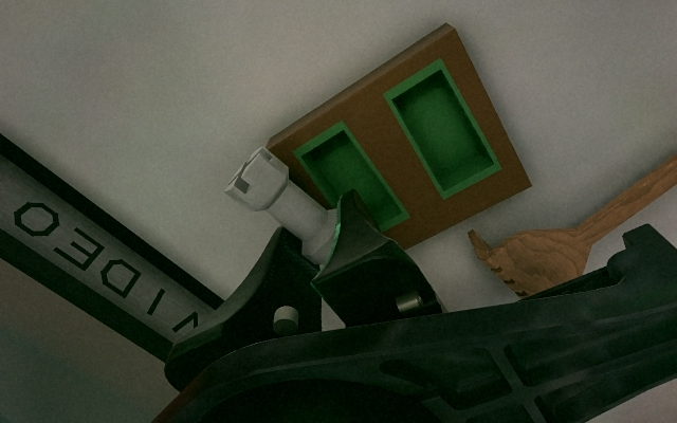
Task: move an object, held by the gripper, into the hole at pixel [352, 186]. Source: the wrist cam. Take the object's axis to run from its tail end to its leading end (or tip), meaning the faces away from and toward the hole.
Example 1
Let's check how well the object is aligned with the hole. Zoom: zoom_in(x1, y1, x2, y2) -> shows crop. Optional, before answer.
zoom_in(170, 0, 540, 370)
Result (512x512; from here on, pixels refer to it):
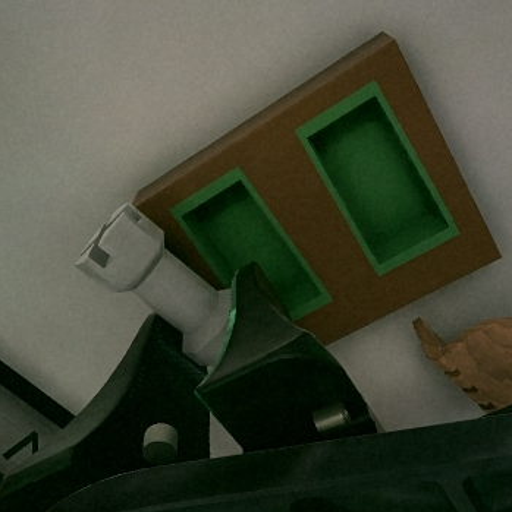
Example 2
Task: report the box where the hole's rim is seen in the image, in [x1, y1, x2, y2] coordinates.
[177, 177, 322, 327]
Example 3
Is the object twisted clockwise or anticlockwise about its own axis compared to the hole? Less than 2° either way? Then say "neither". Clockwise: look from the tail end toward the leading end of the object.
anticlockwise
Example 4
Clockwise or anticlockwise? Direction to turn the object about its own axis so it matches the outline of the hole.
clockwise
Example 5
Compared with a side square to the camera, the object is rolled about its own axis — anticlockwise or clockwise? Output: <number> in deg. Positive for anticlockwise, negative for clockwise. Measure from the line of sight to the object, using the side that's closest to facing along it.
-30
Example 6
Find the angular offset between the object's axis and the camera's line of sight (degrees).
29
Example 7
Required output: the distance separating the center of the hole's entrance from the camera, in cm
18.4 cm
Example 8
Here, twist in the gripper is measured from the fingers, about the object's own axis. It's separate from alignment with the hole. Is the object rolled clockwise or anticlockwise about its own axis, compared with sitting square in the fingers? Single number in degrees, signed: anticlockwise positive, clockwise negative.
+15
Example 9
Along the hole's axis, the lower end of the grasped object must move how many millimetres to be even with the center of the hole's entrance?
12.5 mm
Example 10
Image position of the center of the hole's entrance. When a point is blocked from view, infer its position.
(252, 257)
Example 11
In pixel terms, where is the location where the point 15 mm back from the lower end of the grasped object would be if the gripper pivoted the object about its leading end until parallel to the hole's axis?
(165, 293)
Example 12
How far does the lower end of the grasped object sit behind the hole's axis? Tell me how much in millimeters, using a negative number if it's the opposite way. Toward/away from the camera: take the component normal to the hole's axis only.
-0.4
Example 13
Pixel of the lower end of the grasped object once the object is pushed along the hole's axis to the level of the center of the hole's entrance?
(176, 248)
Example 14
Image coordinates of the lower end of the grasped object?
(171, 267)
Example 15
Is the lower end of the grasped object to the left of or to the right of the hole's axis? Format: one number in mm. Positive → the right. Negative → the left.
-23.5
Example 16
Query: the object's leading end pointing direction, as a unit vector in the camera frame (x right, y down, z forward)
[0.01, -0.51, 0.86]
